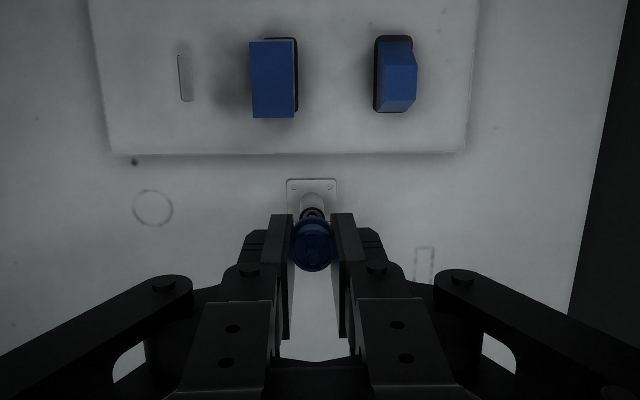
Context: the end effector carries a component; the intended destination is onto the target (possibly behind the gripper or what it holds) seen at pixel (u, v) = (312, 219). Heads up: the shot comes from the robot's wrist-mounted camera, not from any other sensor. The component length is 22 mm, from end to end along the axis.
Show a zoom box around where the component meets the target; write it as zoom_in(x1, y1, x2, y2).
zoom_in(270, 190, 390, 310)
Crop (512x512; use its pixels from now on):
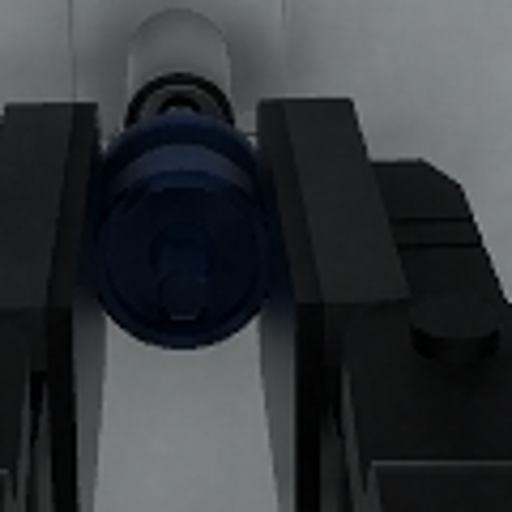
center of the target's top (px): (179, 126)
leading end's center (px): (180, 200)
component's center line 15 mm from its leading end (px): (181, 261)
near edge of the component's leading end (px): (178, 109)
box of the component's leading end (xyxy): [86, 109, 273, 289]
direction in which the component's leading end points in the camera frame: [-0.02, -0.21, 0.98]
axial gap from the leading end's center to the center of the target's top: 1.9 mm
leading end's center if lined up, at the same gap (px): (180, 136)
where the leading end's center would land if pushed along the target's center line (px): (180, 190)
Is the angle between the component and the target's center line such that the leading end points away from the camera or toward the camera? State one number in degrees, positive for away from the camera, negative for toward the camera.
8
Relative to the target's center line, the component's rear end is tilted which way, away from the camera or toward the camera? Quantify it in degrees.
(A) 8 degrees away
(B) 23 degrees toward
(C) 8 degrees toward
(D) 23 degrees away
C
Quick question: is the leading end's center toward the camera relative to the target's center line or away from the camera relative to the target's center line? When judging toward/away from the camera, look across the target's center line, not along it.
away
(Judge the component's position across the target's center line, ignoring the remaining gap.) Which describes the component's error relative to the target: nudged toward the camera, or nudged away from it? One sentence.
It's nudged away from the camera.
